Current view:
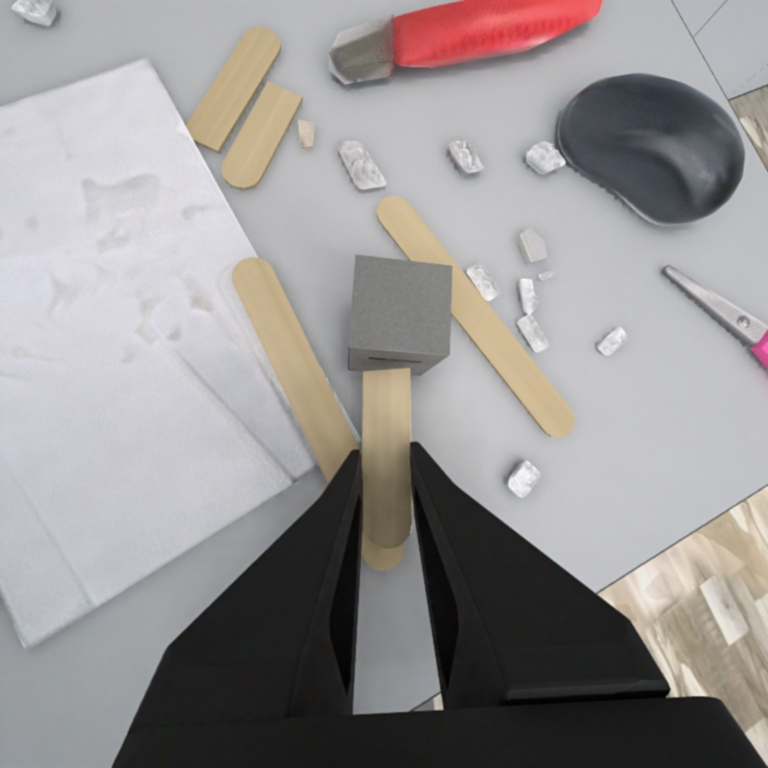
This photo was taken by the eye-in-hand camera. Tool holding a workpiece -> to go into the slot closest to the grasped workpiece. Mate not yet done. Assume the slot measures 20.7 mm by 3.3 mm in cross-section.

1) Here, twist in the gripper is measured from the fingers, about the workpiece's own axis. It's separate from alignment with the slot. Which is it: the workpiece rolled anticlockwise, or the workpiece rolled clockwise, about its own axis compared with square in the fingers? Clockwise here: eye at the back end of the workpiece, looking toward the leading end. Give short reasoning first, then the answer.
Across its leading end, its midline runs from (363, 371) to (409, 368)
Square in the fingers, that would run from (361, 370) to (410, 370)
So it's rolled about 18° anticlockwise
=> anticlockwise

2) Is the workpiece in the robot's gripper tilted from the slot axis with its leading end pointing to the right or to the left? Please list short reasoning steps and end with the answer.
Leading end at (386, 370)
50 mm back along its center line: (386, 503)
If it were straight, that would be at (378, 502)
The difference has a component of 8.4 px to the right
At about 2.72 px/mm, that's 8.4 / 2.72 = 3.1 mm
Its back end leans asin(3.1 / 50) = 4° that way, so its leading end points to the left
=> left

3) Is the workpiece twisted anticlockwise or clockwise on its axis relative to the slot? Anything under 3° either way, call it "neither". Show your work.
Across its leading end, its midline runs from (363, 371) to (409, 368)
Matched to the slot, that would run from (361, 369) to (409, 370)
So it's rolled about 25° anticlockwise
=> anticlockwise

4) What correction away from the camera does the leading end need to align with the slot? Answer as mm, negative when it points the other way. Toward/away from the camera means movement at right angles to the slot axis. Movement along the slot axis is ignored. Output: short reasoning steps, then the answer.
Leading end at (386, 370), slot at (395, 360)
Gap along the axis ≈ 3.6 mm
Pushed straight in, it lands at (386, 361)
Its miss has a component of 1.5 px further from the camera
Scale that way ≈ 0.55 px/mm
Offset = 1.5 / 0.55 = 2.7 mm
=> -2.7
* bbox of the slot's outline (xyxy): [368, 357, 422, 363]
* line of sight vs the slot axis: 77°
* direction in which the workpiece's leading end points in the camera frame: [0.00, -0.98, 0.17]
